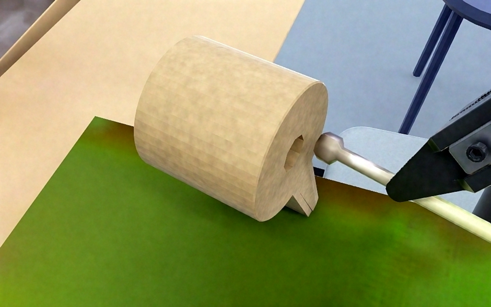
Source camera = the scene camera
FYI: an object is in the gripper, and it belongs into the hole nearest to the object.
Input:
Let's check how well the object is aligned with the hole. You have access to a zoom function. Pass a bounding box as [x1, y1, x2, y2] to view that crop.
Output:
[260, 30, 450, 220]
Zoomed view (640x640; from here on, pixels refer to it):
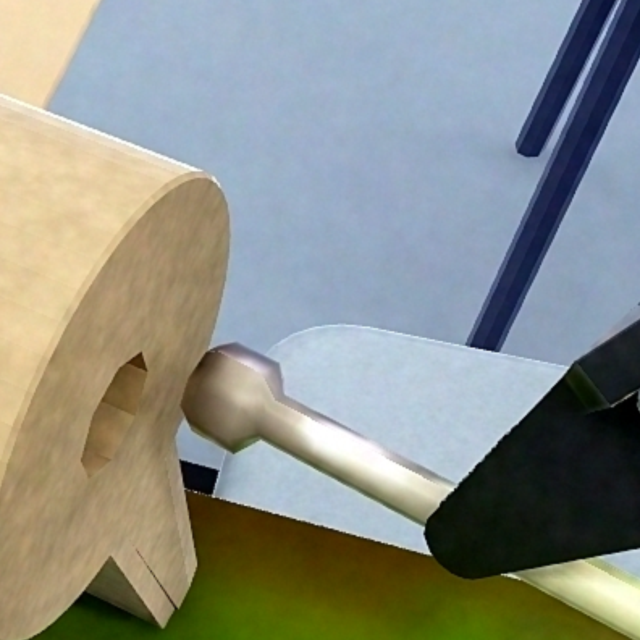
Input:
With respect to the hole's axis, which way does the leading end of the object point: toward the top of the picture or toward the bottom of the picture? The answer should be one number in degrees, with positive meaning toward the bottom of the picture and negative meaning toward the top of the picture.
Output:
-4
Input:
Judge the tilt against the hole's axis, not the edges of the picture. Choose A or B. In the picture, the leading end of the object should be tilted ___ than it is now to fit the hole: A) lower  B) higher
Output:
A
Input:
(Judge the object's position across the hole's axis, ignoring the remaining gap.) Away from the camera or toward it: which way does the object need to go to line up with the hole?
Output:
toward
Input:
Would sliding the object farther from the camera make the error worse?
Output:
Yes
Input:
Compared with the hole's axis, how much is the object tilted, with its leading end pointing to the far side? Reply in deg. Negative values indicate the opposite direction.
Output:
5
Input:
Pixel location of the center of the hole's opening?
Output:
(114, 415)
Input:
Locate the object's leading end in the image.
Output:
(203, 380)
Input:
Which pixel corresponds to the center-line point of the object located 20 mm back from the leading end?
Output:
(360, 463)
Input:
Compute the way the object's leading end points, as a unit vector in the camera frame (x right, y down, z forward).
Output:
[-0.77, -0.45, 0.44]
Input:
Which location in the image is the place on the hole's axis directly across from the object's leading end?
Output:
(160, 435)
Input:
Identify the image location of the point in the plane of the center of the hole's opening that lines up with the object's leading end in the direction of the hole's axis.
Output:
(158, 361)
